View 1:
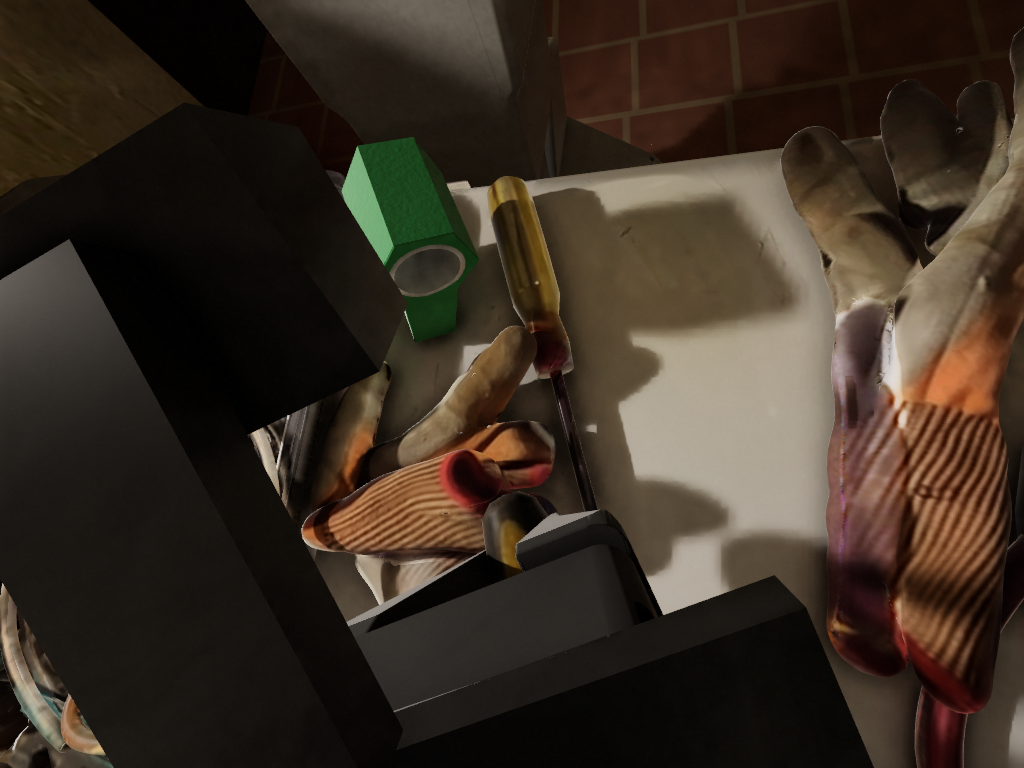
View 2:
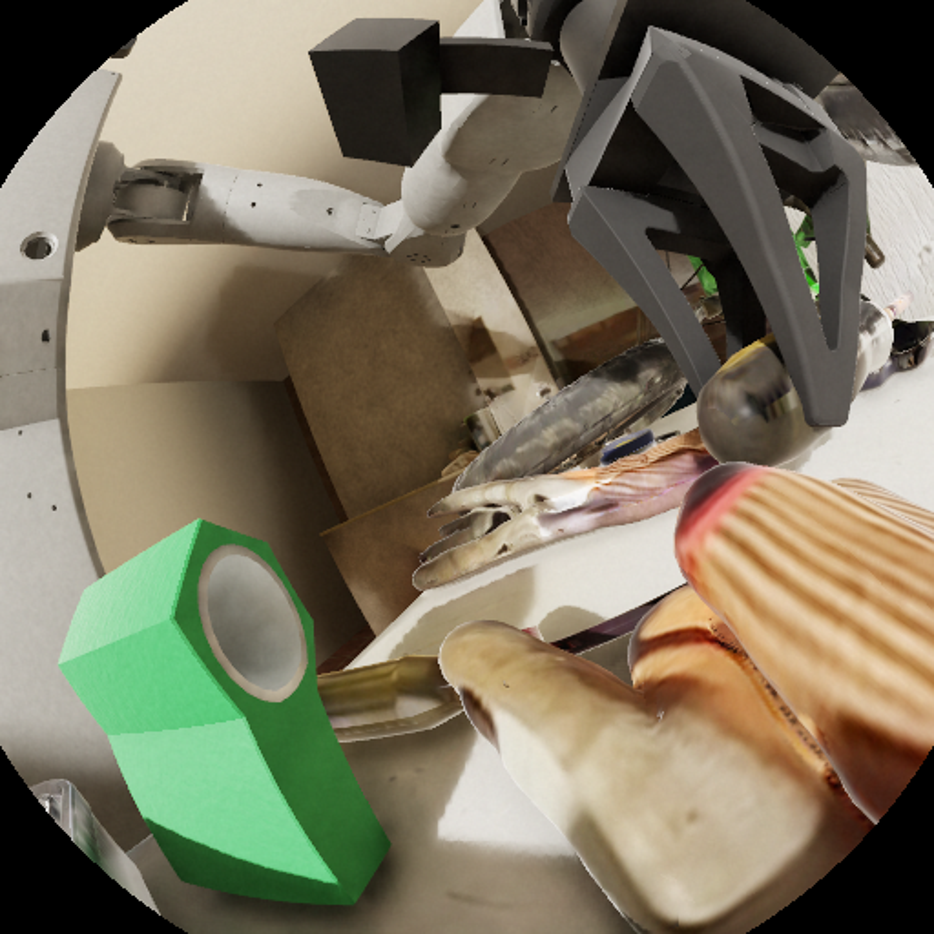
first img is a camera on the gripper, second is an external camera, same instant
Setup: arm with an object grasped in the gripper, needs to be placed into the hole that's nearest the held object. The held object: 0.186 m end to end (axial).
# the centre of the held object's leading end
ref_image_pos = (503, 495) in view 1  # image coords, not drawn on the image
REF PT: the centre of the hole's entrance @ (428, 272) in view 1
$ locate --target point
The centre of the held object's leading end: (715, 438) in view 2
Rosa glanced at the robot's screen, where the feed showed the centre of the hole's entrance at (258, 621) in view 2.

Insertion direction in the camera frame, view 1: [-0.37, -0.88, 0.29]
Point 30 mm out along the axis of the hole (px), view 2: (383, 571)
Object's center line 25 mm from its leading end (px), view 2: (778, 397)
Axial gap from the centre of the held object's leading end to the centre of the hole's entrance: 99.1 mm
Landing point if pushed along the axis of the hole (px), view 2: (259, 649)
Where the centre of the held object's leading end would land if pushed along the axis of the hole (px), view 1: (423, 282)
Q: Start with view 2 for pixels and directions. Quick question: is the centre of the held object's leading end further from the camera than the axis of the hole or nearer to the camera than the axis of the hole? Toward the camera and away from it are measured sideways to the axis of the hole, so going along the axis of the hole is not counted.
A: Nearer
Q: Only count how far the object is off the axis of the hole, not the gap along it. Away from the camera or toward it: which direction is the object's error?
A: Toward the camera.
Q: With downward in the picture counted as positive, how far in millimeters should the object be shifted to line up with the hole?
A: -5.4 mm
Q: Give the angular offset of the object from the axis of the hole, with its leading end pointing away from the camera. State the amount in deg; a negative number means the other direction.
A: -1
